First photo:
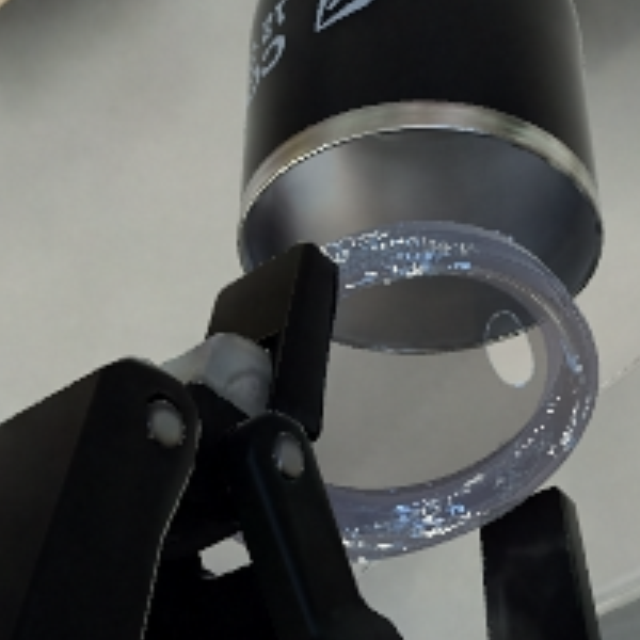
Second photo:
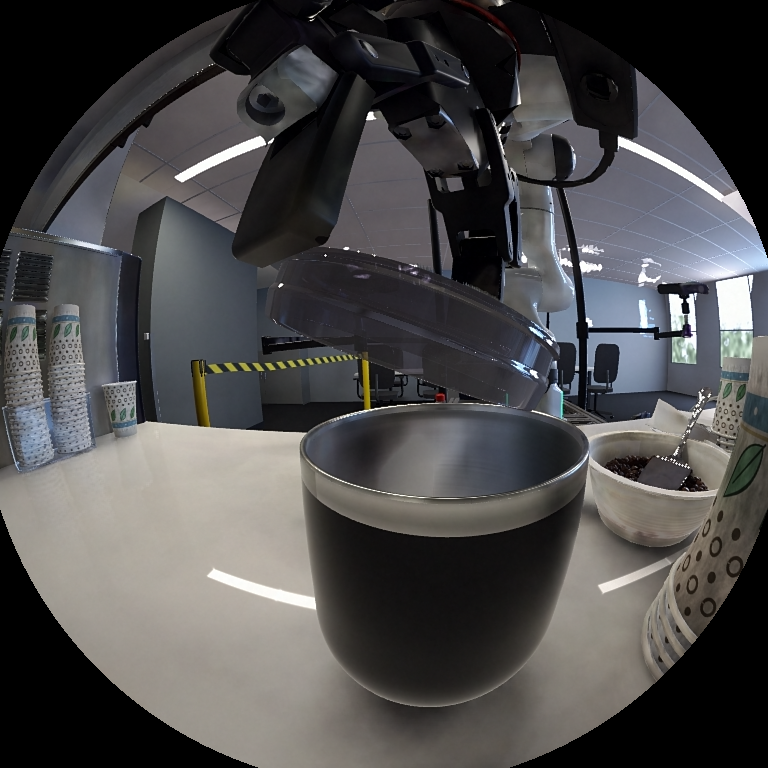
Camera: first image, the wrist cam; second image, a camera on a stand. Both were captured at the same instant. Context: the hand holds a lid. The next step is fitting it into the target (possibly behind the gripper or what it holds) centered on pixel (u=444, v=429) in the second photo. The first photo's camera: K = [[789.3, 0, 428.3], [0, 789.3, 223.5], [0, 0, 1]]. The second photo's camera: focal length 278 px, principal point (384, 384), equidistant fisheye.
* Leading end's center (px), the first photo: (403, 368)
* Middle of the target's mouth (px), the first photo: (421, 259)
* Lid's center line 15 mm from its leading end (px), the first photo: (418, 417)
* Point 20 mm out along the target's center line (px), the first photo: (423, 338)
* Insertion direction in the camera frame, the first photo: [-0.03, -0.76, 0.65]
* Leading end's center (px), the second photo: (400, 357)
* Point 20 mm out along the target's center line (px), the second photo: (444, 357)
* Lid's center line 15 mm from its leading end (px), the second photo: (419, 304)
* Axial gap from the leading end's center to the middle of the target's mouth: 20.5 mm
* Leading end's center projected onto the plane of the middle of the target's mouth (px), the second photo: (403, 431)
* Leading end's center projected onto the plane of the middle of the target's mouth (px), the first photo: (402, 289)
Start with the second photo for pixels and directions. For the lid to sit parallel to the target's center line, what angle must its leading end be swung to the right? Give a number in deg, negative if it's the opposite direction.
+22
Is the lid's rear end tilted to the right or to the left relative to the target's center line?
Right
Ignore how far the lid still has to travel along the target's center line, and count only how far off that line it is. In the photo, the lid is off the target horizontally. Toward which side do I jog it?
The right side
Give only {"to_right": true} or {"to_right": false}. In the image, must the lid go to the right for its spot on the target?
{"to_right": true}
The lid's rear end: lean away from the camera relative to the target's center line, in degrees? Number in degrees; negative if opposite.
-2
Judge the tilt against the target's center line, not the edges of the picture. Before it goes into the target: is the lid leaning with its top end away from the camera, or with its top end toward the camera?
toward
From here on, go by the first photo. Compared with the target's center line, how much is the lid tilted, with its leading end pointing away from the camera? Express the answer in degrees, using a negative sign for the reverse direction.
+19
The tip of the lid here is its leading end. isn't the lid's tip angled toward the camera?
no
